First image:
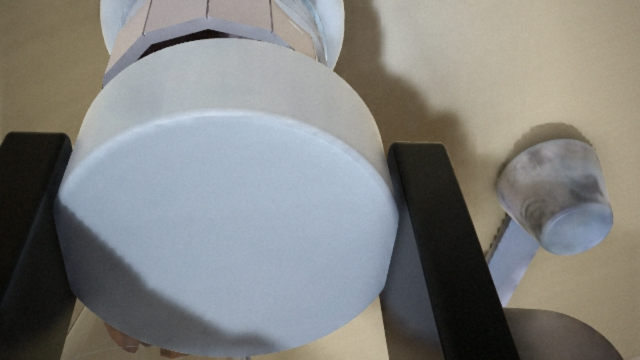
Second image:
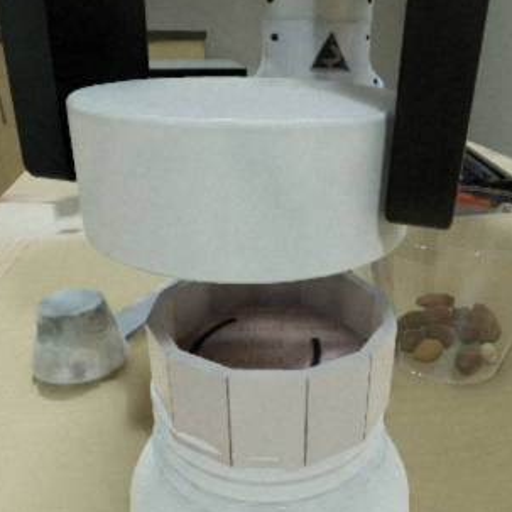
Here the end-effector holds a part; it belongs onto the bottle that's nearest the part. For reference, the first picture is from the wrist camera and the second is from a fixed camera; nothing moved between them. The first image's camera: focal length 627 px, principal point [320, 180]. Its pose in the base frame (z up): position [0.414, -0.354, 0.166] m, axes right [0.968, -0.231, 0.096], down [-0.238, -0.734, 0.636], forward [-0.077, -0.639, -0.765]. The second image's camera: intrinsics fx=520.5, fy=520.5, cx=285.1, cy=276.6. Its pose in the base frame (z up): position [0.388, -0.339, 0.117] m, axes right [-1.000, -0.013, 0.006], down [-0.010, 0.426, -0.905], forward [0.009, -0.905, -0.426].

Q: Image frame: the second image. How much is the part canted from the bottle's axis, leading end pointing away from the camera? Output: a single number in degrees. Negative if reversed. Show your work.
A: If it were straight, the part would be seen about 71° from end-on
It's seen about 71° from end-on
Its back end leans 71 - 71 = 0°
Answer: 0
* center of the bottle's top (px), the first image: [216, 124]
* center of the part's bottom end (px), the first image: [234, 174]
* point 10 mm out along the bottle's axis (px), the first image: [214, 161]
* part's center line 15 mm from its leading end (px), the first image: [231, 246]
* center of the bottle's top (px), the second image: [272, 306]
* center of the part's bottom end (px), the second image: [248, 216]
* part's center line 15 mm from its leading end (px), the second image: [247, 106]
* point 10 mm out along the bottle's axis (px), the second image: [272, 247]
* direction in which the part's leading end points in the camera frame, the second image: [-0.02, 0.90, 0.43]
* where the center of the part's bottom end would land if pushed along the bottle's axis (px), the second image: [250, 307]
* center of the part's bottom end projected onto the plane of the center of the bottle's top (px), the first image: [235, 117]

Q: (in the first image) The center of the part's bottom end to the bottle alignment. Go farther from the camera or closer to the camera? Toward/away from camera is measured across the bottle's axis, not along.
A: farther

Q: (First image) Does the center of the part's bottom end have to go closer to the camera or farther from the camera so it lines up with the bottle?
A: farther
